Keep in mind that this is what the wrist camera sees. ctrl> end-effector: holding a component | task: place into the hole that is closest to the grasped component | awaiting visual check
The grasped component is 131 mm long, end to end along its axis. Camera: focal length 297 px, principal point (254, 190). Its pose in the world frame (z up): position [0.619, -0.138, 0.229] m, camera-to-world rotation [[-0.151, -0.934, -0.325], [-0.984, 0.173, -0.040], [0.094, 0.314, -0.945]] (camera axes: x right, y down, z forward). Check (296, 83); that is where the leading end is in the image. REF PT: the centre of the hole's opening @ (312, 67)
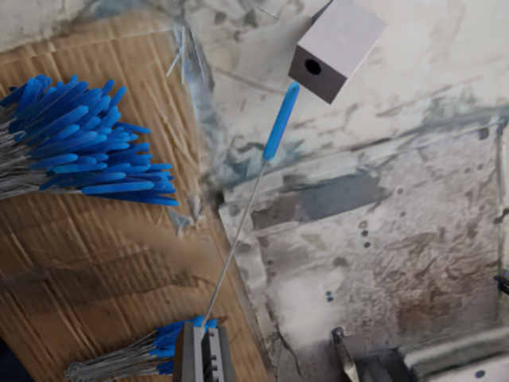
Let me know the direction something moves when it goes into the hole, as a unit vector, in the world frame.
[0.56, -0.72, -0.41]
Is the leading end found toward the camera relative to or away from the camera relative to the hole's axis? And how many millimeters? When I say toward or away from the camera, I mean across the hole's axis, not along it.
2 mm away
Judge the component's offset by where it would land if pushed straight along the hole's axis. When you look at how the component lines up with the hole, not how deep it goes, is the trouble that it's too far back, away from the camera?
Yes
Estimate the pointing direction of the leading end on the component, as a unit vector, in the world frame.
[0.73, -0.51, -0.46]
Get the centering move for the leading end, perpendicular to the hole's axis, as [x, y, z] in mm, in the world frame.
[-0.2, -1.5, 2.3]
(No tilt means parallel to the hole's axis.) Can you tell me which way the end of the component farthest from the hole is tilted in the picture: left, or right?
Right
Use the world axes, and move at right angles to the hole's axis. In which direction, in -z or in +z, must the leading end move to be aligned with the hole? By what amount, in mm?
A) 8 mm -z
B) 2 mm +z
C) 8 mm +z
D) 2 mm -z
B
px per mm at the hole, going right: 2.0
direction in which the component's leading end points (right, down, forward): [0.35, -0.91, 0.22]
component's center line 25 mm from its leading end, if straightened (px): (267, 118)
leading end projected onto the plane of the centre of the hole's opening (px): (308, 67)
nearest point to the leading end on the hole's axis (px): (299, 83)
